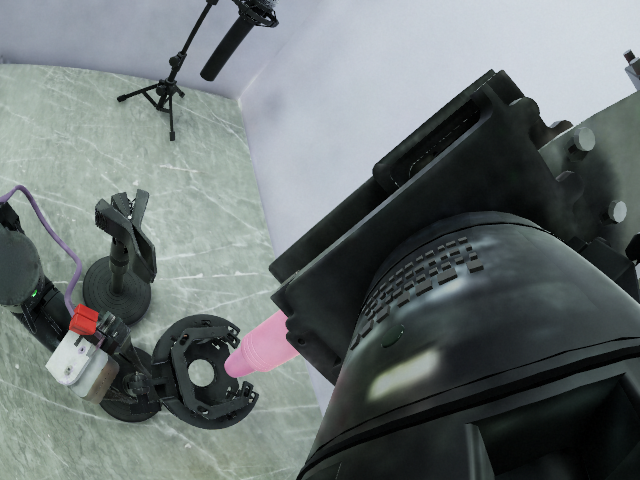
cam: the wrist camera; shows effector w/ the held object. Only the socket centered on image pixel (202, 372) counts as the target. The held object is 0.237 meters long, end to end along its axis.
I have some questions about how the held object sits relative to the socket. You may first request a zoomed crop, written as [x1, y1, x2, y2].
[150, 310, 280, 440]
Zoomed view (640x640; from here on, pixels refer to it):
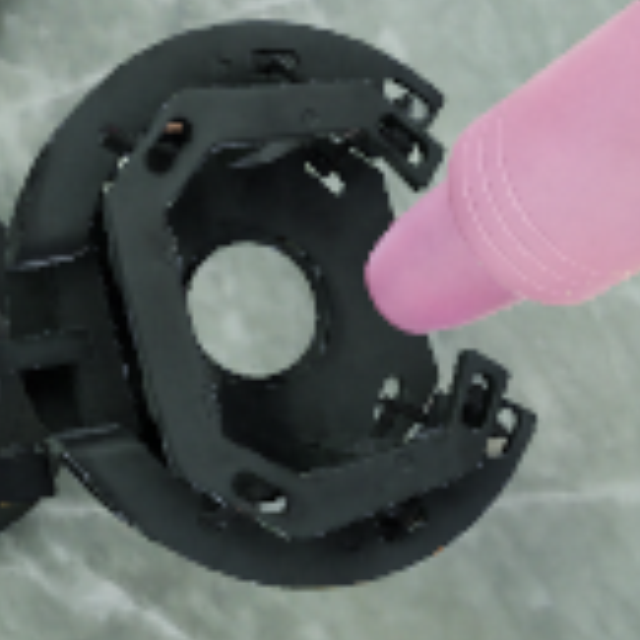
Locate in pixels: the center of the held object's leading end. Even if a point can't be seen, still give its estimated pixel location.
(404, 288)
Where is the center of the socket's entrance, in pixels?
(256, 308)
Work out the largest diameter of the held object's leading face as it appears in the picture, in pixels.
101
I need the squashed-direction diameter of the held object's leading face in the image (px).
72
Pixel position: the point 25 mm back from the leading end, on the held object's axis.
(490, 236)
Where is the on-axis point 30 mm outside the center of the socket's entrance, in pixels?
(303, 302)
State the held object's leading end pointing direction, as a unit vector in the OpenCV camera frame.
[-0.72, 0.60, 0.35]
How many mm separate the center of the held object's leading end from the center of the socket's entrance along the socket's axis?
Can't tell exactly from this far: about 35 to 65 mm. A closer look would help.
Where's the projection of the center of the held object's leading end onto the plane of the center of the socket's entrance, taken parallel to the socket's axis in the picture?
(297, 303)
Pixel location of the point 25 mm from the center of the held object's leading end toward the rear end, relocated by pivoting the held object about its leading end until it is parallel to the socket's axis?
(467, 279)
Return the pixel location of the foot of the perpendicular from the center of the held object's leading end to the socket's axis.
(355, 295)
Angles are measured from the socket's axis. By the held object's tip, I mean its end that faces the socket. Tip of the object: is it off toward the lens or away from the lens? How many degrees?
Toward the lens, 15°
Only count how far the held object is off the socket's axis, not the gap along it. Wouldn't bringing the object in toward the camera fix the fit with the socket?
Yes
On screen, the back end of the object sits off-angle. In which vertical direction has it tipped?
Up
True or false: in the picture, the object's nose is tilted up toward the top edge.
False
